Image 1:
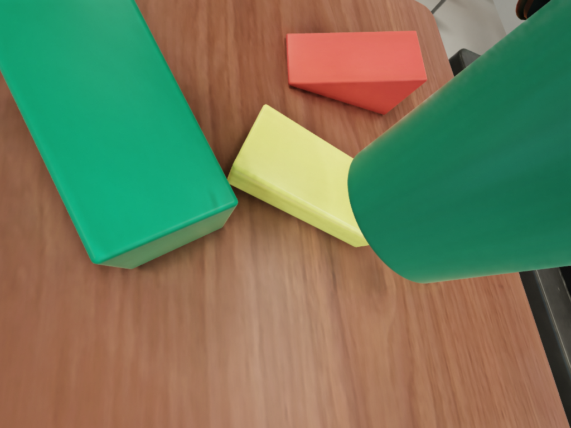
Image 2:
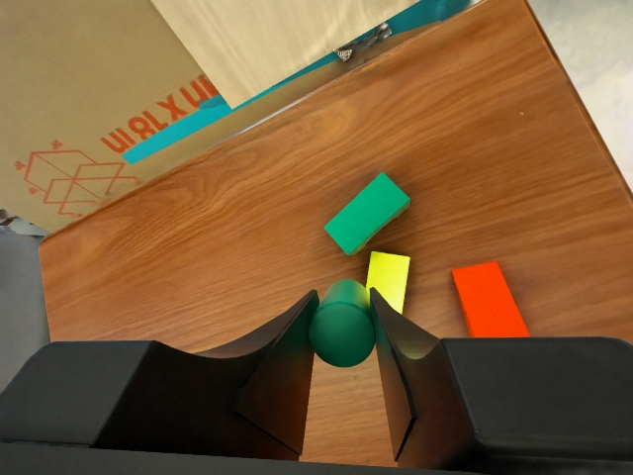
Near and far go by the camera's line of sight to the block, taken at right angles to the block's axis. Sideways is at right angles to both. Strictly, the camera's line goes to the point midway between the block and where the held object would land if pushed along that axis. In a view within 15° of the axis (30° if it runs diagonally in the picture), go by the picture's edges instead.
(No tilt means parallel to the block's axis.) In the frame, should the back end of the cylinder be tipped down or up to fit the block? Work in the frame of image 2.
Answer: up
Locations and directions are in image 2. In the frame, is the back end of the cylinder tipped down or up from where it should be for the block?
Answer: down
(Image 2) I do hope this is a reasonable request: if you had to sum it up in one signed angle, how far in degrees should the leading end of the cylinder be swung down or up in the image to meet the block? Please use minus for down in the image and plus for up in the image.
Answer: -5°
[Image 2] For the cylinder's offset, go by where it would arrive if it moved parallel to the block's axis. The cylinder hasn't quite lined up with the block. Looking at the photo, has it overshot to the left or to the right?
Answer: It has overshot to the left.
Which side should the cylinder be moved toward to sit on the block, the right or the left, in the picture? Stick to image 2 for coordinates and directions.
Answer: right
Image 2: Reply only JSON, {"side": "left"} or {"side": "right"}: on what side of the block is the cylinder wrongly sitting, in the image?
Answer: {"side": "left"}
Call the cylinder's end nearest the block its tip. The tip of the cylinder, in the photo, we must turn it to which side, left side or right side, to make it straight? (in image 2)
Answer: right
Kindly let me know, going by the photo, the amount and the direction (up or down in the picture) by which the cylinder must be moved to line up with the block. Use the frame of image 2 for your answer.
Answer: Up, 1.8 mm
